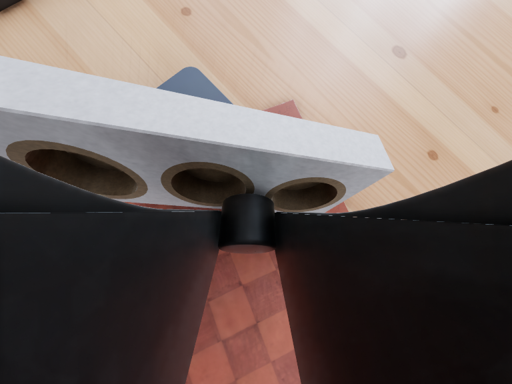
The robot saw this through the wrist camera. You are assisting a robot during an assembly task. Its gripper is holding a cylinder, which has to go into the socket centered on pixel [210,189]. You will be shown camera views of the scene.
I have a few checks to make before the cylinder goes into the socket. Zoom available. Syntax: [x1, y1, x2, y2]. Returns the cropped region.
[130, 100, 360, 330]
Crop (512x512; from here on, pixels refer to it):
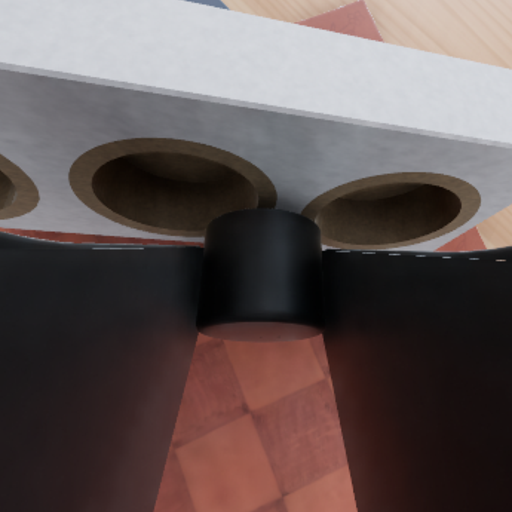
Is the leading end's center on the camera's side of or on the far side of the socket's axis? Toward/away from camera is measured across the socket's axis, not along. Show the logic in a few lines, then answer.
Leading end at (263, 233), socket at (178, 198)
Gap along the axis ≈ 1.8 mm
Pushed straight in, it lands at (263, 227)
Its miss has a component of 24.0 px away from the camera
Scale that way ≈ 1.87 px/mm
Offset = 24.0 / 1.87 = 12.8 mm
=> far side
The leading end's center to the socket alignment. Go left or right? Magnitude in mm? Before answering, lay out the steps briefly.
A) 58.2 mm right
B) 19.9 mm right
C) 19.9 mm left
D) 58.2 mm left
Leading end at (263, 233), socket at (178, 198)
Gap along the axis ≈ 1.8 mm
Pushed straight in, it lands at (263, 227)
Its miss has a component of 85.7 px right
Scale that way ≈ 4.3 px/mm
Offset = 85.7 / 4.3 = 19.9 mm
=> C
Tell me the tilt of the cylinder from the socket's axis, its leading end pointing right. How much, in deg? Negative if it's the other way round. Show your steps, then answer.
Leading end at (263, 233)
20 mm back along its center line: (261, 314)
If it were straight, that would be at (262, 314)
The difference has a component of 1.4 px left
At about 4.38 px/mm, that's 1.4 / 4.38 = 0.3 mm
Its back end leans asin(0.3 / 20) = 1° that way, so its leading end points right
=> 1
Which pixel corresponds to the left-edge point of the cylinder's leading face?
(205, 230)
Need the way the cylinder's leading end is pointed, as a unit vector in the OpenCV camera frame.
[0.00, -0.88, 0.47]
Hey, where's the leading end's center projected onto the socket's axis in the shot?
(177, 205)
